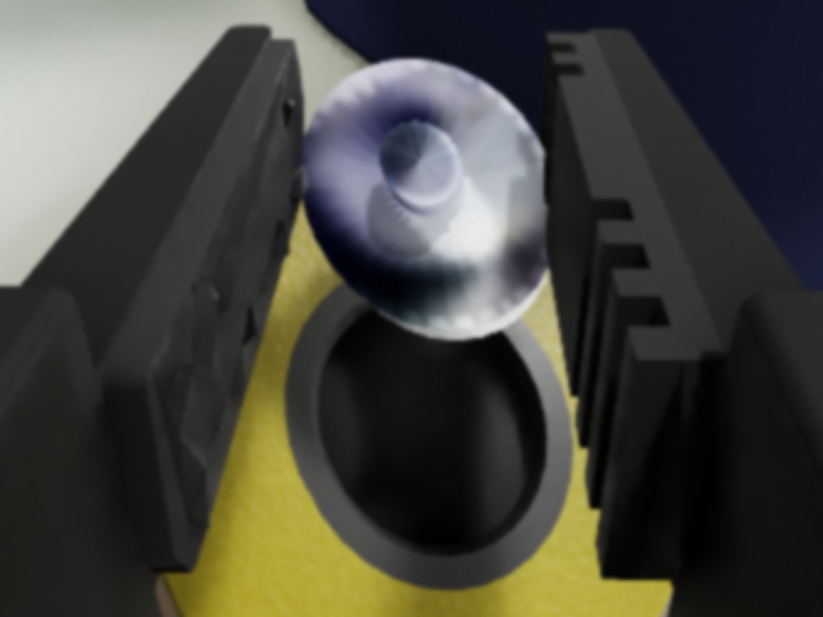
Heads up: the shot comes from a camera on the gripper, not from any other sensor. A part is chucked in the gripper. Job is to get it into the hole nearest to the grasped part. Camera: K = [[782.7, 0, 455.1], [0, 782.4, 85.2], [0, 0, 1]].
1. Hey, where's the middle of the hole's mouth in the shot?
(429, 413)

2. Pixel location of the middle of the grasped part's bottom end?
(436, 211)

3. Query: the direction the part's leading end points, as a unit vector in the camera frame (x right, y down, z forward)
[0.00, 0.32, 0.95]

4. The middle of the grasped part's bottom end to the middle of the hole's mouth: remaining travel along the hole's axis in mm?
Can't tell exactly when looking along the axis: about 22 to 33 mm. A side view would help.

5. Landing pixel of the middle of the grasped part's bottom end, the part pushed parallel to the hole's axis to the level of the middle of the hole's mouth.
(423, 268)

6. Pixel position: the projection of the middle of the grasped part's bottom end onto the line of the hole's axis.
(444, 399)

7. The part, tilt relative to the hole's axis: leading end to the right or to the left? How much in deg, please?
5° right

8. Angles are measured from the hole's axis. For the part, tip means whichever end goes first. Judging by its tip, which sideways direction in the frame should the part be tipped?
Left

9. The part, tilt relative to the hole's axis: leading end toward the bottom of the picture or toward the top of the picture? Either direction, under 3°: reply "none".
Up

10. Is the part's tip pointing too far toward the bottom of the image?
No

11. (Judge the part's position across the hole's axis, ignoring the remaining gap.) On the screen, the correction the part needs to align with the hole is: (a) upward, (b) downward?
(b) downward

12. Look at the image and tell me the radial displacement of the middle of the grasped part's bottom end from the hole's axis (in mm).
17
